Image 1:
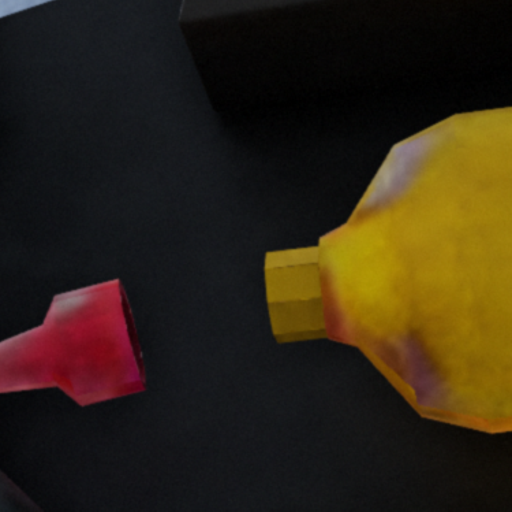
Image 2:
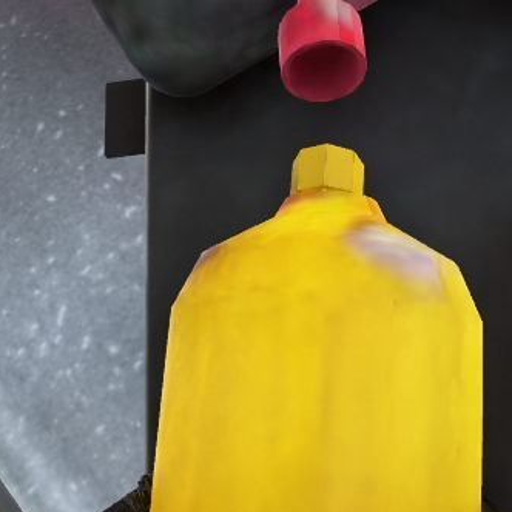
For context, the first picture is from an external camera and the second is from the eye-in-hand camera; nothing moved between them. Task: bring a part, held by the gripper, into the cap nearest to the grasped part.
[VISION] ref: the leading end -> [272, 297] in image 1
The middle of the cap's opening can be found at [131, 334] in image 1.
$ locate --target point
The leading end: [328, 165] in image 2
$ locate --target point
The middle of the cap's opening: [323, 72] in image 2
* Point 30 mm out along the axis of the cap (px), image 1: [304, 295]
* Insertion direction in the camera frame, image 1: [-0.97, 0.22, 0.06]
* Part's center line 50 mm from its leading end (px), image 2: [312, 398]
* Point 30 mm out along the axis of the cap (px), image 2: [332, 191]
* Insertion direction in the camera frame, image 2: [-0.06, -0.98, 0.20]
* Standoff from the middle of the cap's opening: 24.6 mm
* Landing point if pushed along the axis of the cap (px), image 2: [321, 66]
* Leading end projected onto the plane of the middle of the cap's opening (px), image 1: [129, 330]
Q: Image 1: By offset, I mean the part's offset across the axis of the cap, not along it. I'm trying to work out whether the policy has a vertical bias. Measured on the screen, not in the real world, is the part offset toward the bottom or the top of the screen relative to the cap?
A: Top
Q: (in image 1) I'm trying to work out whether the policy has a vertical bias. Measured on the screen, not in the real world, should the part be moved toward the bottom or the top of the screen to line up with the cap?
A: Bottom
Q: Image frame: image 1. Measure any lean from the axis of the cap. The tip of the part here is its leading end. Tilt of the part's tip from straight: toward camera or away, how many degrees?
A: Away, 5°
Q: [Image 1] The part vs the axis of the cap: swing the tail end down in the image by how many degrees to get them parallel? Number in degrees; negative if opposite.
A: -6
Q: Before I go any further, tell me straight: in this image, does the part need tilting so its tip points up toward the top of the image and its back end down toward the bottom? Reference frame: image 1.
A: No
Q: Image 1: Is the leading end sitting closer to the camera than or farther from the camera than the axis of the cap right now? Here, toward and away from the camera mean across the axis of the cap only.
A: Closer
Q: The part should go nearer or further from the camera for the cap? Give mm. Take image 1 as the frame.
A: Further, 1.8 mm.
